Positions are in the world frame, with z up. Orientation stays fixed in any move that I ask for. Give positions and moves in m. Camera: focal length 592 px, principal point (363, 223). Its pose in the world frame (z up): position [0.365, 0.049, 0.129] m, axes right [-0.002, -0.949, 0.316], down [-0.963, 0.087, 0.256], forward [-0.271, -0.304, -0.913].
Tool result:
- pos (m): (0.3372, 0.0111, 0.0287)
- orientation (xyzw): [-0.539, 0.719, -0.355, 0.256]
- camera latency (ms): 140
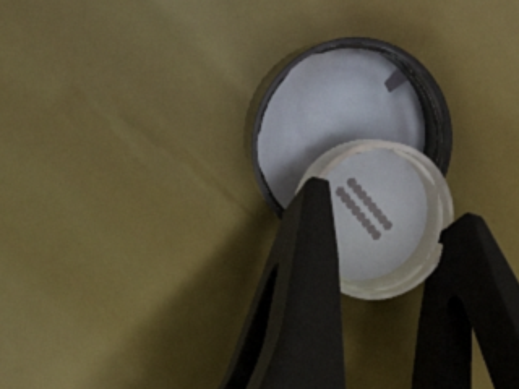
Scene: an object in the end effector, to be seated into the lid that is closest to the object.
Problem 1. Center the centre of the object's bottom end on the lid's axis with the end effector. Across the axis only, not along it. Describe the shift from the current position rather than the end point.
(0.0130, 0.0000, 0.0000)
